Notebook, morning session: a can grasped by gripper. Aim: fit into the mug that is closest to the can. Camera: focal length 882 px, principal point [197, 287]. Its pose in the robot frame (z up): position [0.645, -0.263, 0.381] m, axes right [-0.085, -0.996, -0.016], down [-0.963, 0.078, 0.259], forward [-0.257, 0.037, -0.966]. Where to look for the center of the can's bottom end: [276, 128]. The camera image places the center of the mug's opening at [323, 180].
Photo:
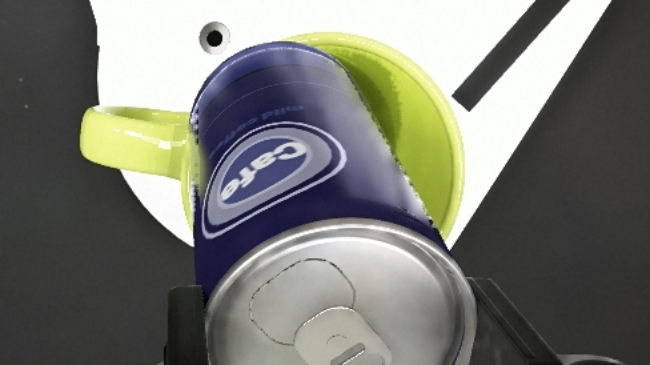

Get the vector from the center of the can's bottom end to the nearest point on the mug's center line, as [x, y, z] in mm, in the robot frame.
[-17.3, -13.6, 0.0]
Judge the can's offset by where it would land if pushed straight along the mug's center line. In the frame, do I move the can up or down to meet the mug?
down
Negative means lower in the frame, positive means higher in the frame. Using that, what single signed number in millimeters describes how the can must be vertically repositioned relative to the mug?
-16.1 mm
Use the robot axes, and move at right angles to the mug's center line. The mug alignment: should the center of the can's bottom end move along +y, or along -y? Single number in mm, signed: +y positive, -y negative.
-13.6
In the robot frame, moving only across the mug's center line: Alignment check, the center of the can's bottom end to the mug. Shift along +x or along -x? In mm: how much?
17.3 mm -x
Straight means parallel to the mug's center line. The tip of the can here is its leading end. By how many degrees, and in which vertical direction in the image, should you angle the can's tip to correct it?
16.8° down
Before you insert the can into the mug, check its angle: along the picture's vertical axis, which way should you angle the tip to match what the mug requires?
Down
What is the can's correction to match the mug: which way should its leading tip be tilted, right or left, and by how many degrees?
Right, 2.5 degrees
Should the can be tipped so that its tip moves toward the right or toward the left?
Its tip should move toward the right.
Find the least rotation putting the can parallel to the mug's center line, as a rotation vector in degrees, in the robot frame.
[-1, 17, 0]
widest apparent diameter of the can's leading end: 178 px
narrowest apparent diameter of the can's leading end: 164 px
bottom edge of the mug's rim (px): [318, 307]
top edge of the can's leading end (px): [281, 40]
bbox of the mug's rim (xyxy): [191, 44, 455, 306]
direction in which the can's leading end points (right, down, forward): [-0.03, -0.53, 0.85]
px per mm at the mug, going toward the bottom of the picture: 3.3
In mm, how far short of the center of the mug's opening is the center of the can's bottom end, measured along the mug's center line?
Unclear from nearly end-on: roughly 2 to 30 mm. A side view would settle it.
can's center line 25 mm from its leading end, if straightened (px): [283, 136]
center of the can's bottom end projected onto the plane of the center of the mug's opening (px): [274, 125]
